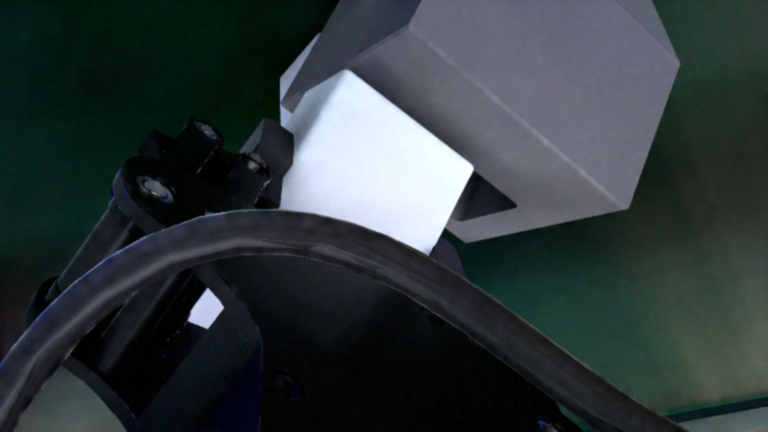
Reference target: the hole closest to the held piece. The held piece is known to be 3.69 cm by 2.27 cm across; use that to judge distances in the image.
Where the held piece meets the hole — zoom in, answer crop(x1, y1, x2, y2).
crop(190, 0, 590, 400)
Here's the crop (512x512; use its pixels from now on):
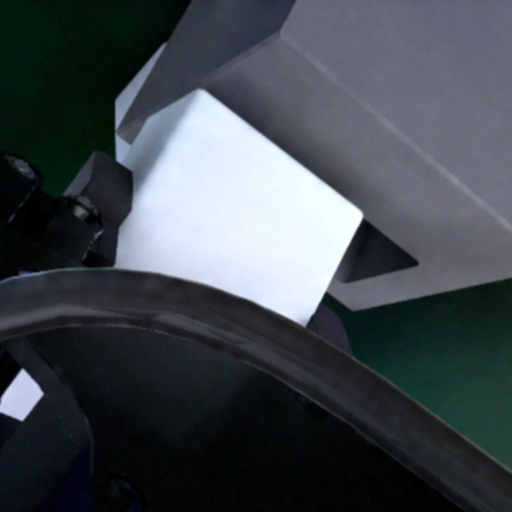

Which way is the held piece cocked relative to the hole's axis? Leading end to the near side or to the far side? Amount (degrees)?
4.5° to the near side

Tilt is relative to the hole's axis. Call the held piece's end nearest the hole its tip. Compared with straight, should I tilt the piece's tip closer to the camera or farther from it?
Farther from the camera.

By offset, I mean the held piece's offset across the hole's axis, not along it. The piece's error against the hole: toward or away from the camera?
Toward

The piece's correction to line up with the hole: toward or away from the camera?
Away

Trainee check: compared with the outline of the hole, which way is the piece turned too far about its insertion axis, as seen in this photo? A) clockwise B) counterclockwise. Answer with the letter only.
B

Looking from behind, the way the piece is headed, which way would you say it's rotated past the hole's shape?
Counterclockwise.

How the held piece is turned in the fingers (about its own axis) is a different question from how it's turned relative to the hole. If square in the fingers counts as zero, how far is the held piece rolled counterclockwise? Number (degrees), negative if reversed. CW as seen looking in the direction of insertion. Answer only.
-3.7

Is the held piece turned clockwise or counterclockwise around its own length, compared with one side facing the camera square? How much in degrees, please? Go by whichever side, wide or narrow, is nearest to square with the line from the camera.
18.5° clockwise

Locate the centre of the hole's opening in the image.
x=307, y=218

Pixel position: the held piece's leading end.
x=255, y=163

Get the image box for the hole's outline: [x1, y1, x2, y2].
[196, 140, 422, 284]

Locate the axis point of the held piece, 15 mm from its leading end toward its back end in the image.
x=217, y=233

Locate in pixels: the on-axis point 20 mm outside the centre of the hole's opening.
x=266, y=305

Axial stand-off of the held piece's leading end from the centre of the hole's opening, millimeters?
5 mm

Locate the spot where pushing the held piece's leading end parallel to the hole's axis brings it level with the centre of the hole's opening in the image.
x=266, y=143

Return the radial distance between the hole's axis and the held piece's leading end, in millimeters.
23
